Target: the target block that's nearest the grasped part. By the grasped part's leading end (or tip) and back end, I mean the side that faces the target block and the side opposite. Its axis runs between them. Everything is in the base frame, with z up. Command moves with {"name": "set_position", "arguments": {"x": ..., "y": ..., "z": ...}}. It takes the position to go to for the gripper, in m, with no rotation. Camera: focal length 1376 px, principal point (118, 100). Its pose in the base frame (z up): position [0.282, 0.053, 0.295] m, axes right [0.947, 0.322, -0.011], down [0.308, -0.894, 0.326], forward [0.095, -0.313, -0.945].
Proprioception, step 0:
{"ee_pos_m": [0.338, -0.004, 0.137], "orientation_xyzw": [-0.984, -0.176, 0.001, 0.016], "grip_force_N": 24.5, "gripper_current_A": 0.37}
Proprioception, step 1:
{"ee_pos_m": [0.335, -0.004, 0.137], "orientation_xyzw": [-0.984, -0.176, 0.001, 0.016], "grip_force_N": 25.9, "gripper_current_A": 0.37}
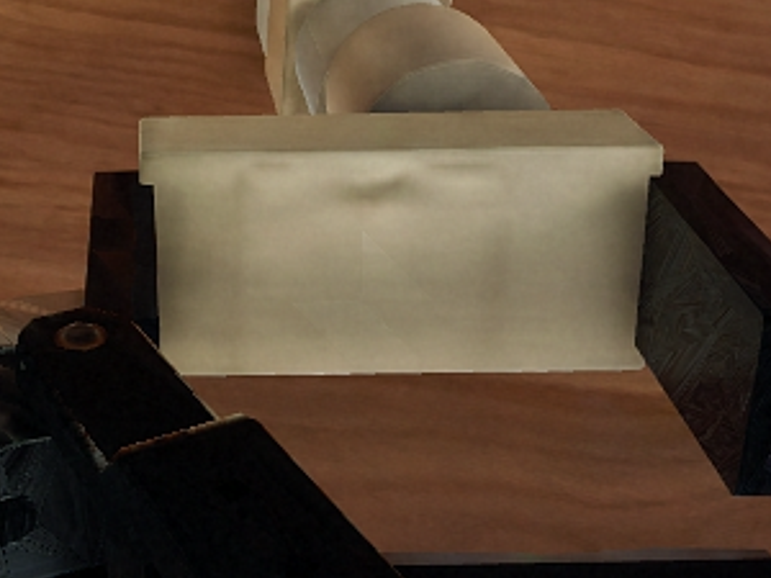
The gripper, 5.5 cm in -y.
{"name": "set_position", "arguments": {"x": 0.335, "y": -0.059, "z": 0.137}}

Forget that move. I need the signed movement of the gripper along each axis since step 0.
[-0.003, 0.000, 0.000]

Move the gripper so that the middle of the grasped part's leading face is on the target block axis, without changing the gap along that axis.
{"name": "set_position", "arguments": {"x": 0.347, "y": 0.003, "z": 0.137}}
